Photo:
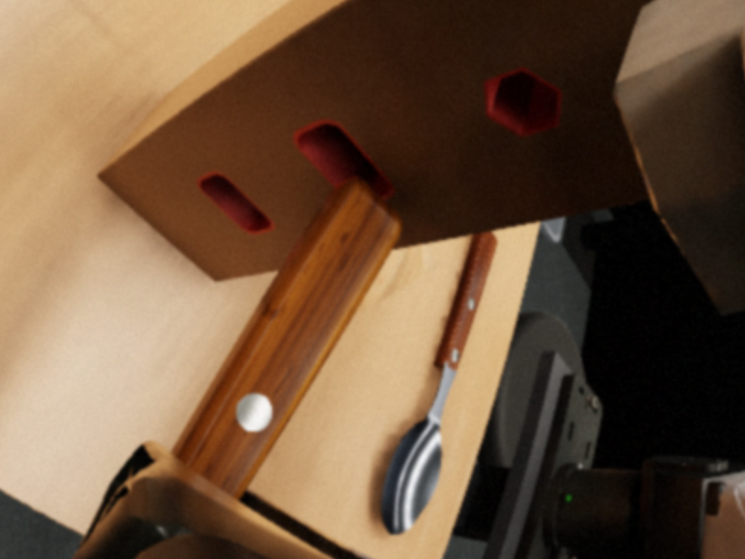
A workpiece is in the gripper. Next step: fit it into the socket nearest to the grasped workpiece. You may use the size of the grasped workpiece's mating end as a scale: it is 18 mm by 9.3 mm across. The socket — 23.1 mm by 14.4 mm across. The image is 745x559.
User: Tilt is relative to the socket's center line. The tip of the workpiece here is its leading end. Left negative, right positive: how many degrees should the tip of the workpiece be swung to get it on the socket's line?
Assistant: -4°

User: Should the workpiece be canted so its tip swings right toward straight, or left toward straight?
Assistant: Left

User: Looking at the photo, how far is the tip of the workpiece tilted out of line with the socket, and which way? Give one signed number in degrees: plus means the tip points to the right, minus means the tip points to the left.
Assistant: 4°

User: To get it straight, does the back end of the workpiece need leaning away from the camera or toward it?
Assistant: Toward the camera

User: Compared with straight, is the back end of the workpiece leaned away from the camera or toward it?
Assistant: Away from the camera

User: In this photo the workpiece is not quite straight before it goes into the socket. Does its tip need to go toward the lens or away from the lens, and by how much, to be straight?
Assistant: Away from the lens, 5°

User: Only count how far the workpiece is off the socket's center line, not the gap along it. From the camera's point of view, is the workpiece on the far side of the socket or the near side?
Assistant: The far side

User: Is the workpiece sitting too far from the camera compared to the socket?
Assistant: Yes

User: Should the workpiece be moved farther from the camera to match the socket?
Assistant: No

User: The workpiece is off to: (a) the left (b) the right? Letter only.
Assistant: b

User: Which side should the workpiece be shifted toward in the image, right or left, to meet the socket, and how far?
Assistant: Left, 9.9 mm

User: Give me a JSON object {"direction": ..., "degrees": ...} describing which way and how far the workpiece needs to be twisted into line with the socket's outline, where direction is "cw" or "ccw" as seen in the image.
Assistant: {"direction": "cw", "degrees": 10}

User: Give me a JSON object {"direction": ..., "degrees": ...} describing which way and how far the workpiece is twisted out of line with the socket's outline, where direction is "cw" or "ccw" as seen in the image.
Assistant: {"direction": "ccw", "degrees": 10}

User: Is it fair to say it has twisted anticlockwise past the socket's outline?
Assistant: Yes
